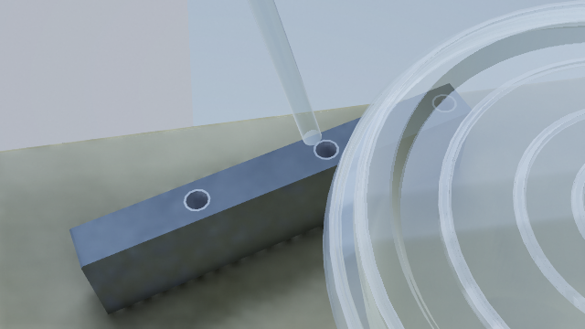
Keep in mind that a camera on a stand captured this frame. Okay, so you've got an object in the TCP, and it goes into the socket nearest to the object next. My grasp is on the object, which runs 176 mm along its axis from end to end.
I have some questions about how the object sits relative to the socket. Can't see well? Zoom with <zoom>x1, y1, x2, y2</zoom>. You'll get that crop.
<zoom>250, 60, 360, 170</zoom>
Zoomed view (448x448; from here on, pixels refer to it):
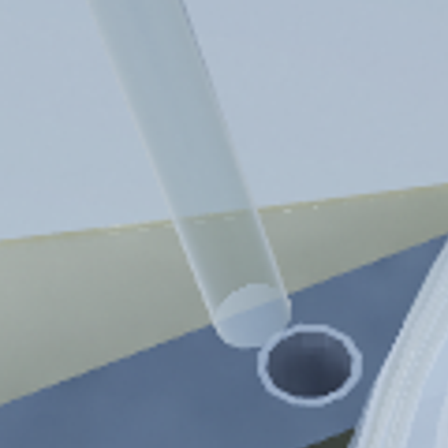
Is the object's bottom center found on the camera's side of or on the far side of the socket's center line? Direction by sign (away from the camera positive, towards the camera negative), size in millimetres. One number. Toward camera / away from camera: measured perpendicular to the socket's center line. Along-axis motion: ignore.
+2
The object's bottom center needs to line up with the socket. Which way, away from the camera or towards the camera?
towards
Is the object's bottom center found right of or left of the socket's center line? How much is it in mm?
4 mm left
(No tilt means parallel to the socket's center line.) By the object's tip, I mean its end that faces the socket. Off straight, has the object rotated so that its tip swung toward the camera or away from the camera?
Away from the camera
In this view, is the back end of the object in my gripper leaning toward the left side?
Yes
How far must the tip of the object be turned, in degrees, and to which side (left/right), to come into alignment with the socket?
11 degrees, left
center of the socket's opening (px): (309, 364)
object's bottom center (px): (252, 315)
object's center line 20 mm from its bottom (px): (193, 157)
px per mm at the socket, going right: 13.1
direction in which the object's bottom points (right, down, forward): [0.23, 0.53, 0.82]
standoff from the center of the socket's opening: 4 mm
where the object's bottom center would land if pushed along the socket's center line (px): (253, 347)
